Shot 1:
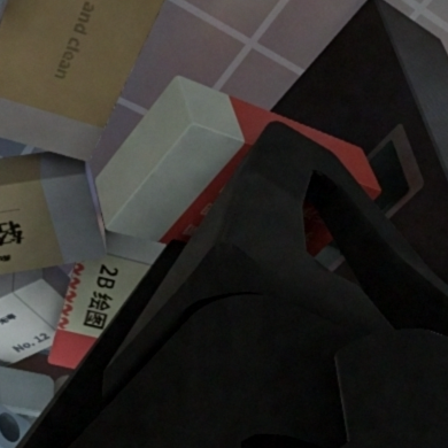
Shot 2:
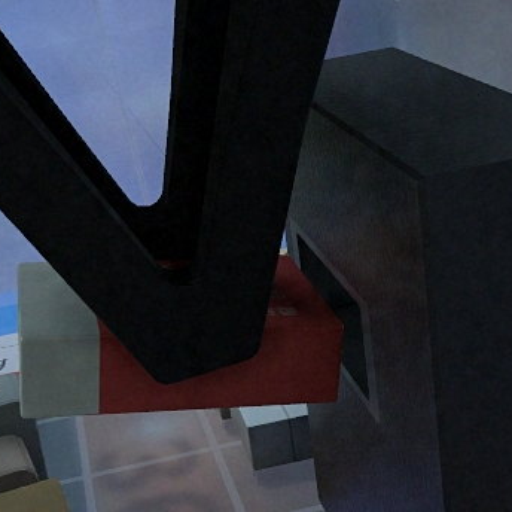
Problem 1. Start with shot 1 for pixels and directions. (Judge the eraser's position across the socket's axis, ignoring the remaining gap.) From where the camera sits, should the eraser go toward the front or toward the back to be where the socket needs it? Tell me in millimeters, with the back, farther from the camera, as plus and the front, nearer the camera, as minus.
-1.5 mm

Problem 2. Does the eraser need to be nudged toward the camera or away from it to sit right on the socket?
Toward it

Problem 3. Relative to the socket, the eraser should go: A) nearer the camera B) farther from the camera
A

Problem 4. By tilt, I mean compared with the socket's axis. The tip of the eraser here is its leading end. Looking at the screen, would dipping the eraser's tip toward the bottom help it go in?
Yes

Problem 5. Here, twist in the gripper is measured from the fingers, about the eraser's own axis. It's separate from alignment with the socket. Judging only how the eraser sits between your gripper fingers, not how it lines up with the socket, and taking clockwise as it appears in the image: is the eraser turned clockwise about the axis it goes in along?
Yes

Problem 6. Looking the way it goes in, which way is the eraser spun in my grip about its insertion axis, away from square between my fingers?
Clockwise

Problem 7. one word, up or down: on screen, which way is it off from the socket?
down

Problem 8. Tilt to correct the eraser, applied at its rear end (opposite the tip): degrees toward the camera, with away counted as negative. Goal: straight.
-9°

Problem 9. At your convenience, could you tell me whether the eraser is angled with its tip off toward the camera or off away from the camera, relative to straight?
Away
